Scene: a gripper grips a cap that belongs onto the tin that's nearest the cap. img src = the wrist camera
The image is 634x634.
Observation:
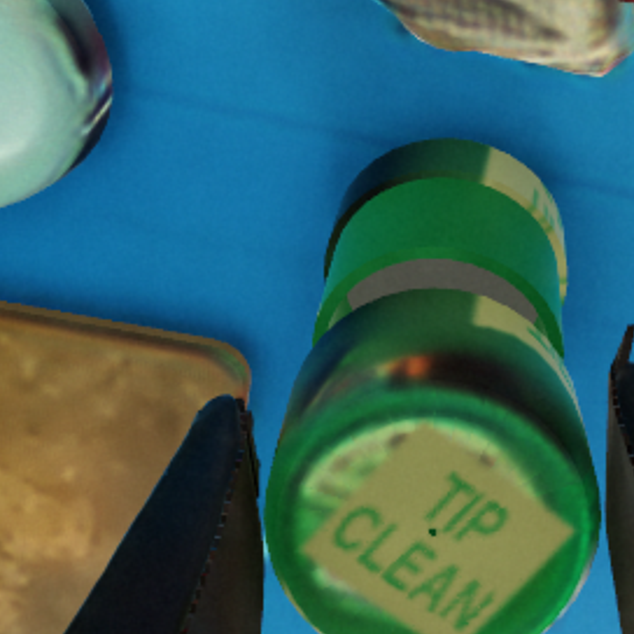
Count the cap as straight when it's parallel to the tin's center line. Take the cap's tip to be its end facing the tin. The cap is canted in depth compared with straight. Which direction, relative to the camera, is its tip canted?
Away from the camera
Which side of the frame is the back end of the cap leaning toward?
Right
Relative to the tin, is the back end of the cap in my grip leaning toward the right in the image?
Yes
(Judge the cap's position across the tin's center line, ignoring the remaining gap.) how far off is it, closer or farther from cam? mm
farther, 5.2 mm
